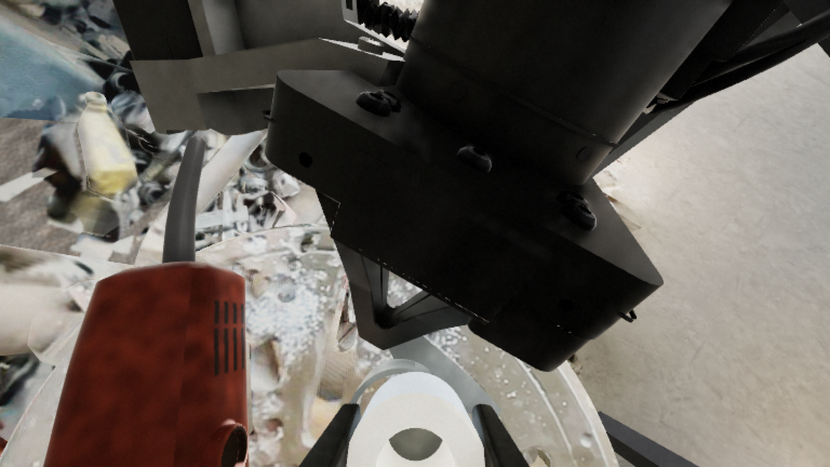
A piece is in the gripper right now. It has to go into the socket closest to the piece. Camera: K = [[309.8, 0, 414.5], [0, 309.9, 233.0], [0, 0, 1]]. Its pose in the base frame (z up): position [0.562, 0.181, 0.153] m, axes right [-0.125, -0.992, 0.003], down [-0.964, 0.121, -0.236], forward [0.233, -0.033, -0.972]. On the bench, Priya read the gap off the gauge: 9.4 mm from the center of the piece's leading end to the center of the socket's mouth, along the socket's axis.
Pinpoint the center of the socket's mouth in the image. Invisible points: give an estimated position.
(398, 426)

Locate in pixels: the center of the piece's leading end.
(415, 426)

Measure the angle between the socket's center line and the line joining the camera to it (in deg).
18°

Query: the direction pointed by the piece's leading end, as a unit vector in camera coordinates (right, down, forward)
[0.00, 0.25, 0.97]

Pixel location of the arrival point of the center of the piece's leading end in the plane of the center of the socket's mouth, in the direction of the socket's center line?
(415, 417)

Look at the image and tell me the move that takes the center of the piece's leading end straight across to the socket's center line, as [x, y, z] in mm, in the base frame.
[-2.2, 6.4, 0.0]

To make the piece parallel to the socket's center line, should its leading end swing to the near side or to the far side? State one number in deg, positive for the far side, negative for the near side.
-1

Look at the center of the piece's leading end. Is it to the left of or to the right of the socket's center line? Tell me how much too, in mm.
Right, 5.9 mm

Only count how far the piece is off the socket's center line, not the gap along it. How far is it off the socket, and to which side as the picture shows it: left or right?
5.9 mm to the right

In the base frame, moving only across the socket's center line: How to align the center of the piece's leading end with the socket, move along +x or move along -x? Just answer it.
-x

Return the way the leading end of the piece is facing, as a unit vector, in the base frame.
[-0.02, 0.00, -1.00]

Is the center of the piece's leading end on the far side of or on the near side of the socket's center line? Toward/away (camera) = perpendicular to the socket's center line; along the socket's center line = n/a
Near side

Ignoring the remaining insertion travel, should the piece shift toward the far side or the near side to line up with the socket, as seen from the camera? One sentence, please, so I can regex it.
It should shift toward the far side.

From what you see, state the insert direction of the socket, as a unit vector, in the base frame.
[0.00, 0.00, -1.00]
